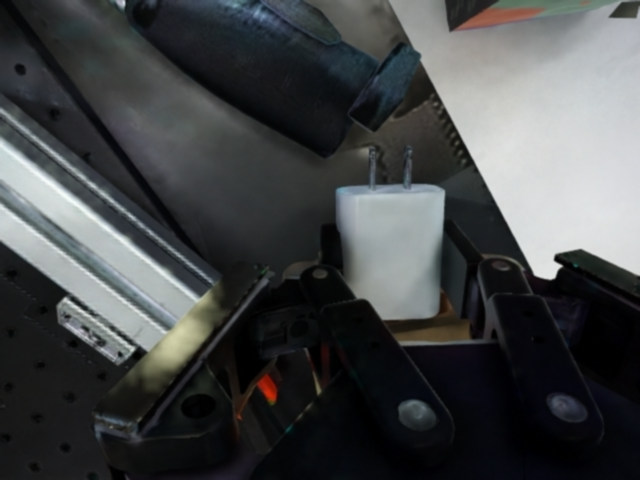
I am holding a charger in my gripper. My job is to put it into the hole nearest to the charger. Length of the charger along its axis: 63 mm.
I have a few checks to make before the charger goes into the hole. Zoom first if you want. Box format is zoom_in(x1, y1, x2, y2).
zoom_in(160, 10, 530, 380)
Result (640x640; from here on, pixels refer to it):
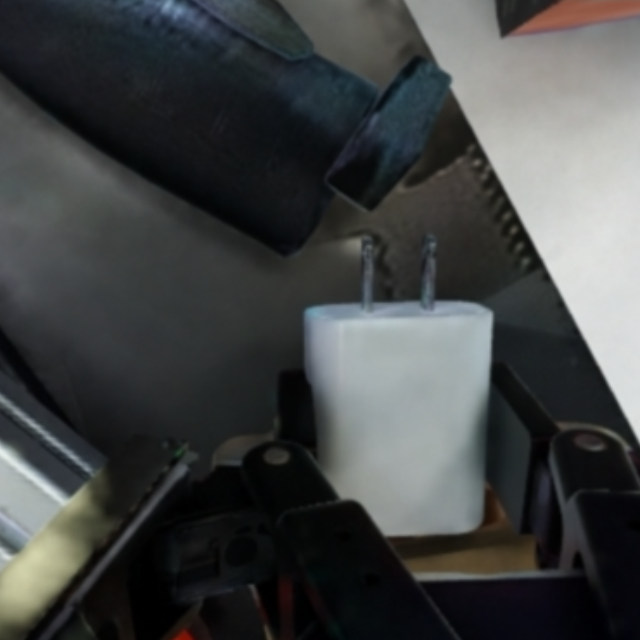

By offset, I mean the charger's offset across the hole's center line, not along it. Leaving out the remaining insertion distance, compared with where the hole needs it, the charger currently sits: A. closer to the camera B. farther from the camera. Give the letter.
A

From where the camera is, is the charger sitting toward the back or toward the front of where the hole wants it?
front

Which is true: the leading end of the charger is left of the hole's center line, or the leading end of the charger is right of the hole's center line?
Left

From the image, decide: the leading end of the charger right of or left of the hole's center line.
Left

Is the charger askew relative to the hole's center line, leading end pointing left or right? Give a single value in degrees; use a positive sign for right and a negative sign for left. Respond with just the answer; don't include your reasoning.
-7.7

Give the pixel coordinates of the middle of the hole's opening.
x=419, y=513

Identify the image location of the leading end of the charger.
x=393, y=515

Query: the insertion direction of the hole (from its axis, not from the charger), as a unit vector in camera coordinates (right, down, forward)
[0.17, 0.95, 0.25]

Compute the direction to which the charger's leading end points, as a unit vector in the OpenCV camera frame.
[0.03, 0.97, 0.26]

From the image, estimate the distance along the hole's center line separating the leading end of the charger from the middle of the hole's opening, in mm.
4.7 mm

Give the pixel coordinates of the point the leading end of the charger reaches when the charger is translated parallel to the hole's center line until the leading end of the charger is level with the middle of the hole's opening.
x=396, y=533
